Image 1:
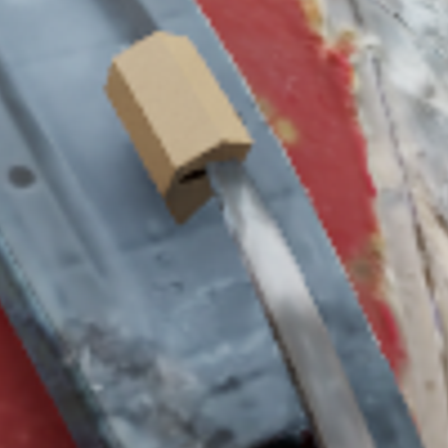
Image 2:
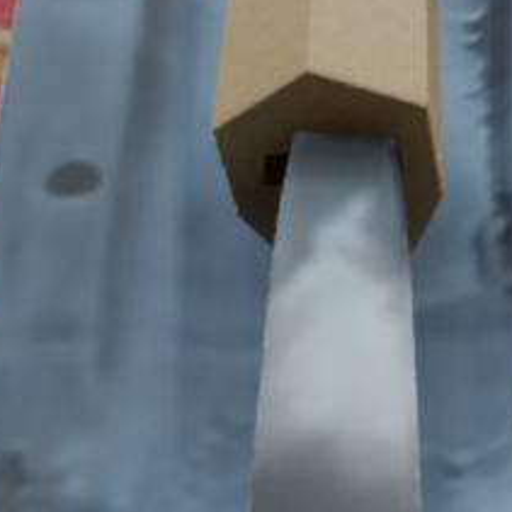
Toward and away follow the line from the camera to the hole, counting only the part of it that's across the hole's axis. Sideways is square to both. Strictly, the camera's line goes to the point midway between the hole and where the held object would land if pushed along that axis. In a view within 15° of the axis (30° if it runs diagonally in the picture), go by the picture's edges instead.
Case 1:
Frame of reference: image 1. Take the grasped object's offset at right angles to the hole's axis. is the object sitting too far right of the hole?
yes

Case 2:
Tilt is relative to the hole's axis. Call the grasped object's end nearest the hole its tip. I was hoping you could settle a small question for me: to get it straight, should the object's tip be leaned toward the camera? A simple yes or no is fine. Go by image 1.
No

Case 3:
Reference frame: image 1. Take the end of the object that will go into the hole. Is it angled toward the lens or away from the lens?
Toward the lens

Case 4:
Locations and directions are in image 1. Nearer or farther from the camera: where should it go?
farther

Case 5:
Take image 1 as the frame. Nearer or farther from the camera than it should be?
nearer

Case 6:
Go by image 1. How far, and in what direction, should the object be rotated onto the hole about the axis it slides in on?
16 degrees counterclockwise

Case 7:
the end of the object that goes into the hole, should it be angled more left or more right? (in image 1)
left

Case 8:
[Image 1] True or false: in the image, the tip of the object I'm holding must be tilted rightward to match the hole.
False
